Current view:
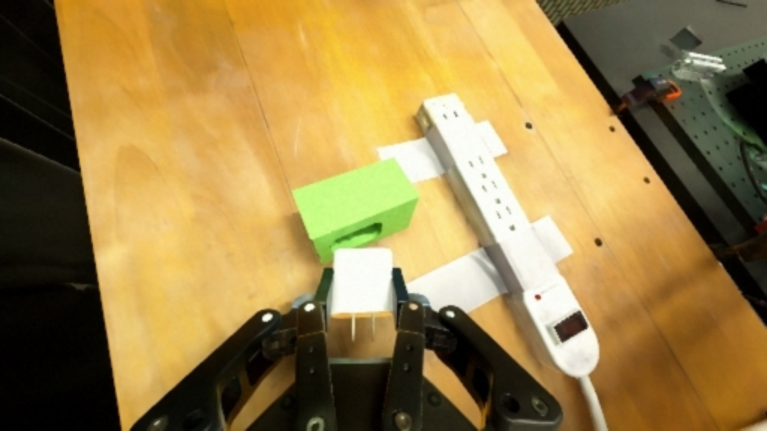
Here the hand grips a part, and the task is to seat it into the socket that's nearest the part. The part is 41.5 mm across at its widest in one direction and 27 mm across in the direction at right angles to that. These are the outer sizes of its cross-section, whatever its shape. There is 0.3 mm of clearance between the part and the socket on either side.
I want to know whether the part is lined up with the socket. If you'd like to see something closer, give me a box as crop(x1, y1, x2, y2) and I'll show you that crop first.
crop(300, 160, 510, 370)
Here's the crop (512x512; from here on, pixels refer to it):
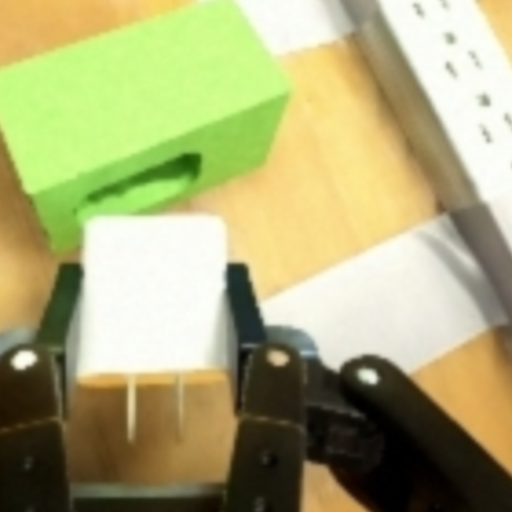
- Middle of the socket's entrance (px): (140, 191)
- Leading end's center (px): (154, 231)
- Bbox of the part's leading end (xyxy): [80, 214, 227, 246]
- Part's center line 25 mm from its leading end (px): (155, 315)
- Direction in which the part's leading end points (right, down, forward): [-0.04, -0.87, 0.48]
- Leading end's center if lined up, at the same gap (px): (159, 229)
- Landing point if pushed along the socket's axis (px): (136, 193)

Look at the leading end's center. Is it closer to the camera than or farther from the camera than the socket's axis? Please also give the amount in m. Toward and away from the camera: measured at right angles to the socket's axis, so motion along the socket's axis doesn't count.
Hard to tell from this view: probably between 0.0060 m closer and 0.0080 m farther. I'd look again from closer, or from another side.

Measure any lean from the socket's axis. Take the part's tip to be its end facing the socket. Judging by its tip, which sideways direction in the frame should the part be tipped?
Left

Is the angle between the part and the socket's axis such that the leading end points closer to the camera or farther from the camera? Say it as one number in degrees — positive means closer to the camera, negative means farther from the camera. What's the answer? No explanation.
-4

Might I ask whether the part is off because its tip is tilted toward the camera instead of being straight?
No

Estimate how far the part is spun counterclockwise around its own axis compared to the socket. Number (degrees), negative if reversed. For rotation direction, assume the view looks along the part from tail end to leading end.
0

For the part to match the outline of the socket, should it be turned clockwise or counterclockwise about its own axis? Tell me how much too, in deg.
0°
